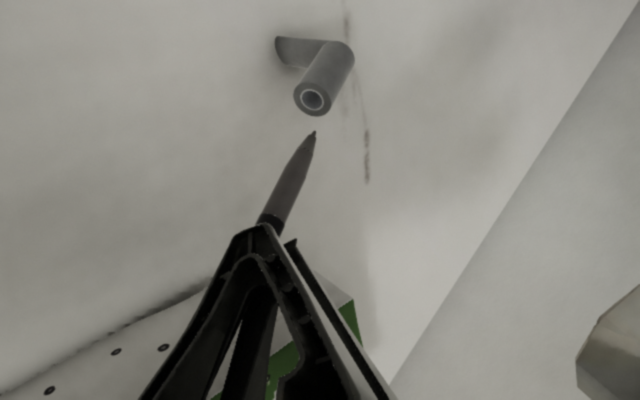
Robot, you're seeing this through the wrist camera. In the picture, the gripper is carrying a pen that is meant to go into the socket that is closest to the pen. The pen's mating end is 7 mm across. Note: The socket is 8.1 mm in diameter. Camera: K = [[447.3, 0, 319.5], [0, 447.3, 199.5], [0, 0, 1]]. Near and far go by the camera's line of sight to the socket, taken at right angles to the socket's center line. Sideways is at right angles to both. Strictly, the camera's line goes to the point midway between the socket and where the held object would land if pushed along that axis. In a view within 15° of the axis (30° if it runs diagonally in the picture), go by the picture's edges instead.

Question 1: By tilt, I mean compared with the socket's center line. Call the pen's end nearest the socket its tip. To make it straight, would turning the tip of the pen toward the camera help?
No
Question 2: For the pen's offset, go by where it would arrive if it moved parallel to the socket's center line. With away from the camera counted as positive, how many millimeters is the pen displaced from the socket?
10 mm
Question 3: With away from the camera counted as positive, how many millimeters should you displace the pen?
-10 mm
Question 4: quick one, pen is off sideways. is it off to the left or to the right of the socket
to the right
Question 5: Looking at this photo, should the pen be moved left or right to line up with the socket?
It should be moved left.
